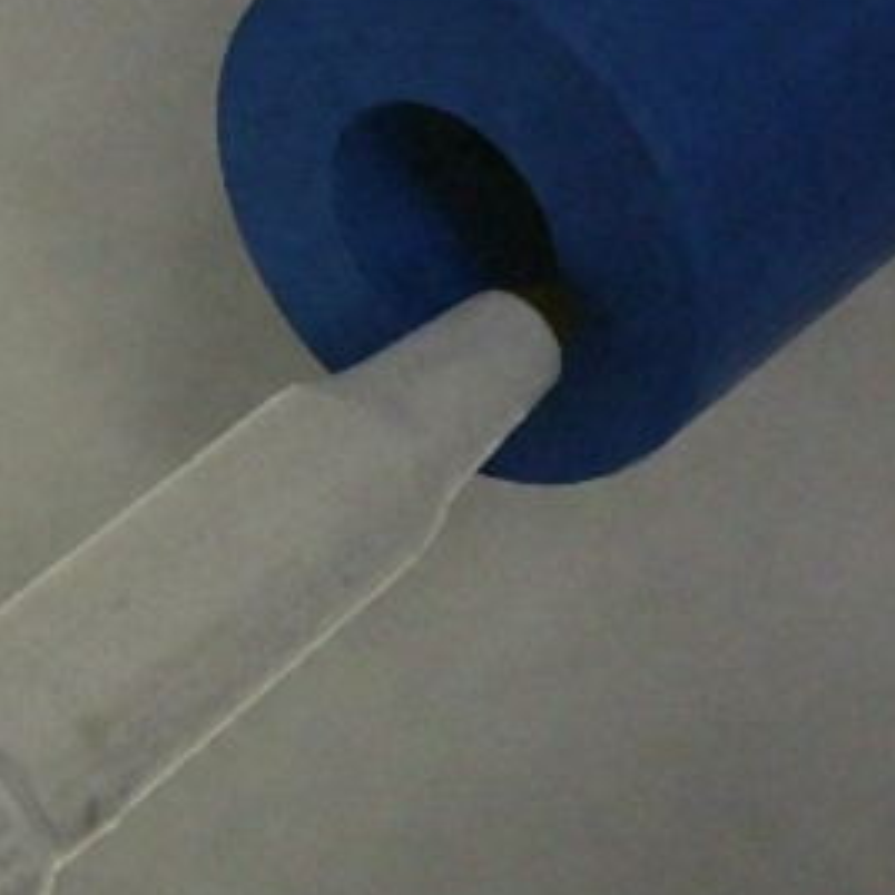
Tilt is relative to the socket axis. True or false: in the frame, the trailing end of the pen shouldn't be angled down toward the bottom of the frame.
True
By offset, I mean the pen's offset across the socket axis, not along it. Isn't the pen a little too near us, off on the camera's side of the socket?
Yes
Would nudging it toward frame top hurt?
No
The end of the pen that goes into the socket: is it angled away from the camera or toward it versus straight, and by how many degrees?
Toward the camera, 6°
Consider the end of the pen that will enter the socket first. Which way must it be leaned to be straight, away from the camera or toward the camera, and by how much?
Away from the camera, 6°
